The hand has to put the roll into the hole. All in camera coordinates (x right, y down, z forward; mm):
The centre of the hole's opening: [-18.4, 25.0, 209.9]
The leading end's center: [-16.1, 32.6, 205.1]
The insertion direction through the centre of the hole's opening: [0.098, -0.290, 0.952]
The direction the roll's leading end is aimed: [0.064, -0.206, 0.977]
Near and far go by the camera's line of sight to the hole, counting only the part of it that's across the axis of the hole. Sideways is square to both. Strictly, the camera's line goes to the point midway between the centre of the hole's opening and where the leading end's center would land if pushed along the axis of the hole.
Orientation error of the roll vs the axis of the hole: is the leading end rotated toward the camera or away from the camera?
Away
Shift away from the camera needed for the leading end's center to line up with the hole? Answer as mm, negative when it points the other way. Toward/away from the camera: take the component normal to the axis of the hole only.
-4.3
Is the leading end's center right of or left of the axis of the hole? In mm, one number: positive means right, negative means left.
5.0
